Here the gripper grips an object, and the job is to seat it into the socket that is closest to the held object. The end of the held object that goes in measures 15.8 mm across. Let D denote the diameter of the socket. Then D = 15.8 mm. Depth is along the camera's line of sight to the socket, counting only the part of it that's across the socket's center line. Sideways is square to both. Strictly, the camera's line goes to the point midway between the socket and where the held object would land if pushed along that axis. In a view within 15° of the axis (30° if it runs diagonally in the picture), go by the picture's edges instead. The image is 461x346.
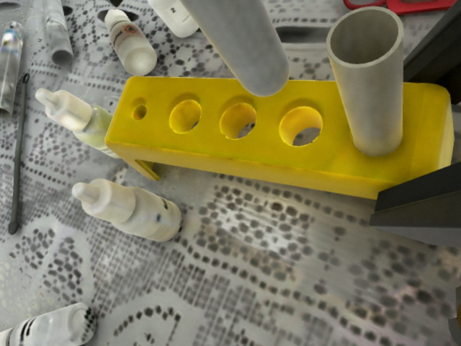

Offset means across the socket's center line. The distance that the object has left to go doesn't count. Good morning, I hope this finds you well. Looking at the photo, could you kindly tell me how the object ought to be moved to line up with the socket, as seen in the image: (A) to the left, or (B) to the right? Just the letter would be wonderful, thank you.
B
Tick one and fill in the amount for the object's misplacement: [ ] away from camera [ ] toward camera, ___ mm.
Away from camera, 2.1 mm
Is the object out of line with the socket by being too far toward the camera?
No
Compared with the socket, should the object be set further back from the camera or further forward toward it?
Further forward
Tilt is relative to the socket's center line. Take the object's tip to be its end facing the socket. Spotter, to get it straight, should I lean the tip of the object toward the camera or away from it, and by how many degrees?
Away from the camera, 2°
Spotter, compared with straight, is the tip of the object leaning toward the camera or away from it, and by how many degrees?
Toward the camera, 2°
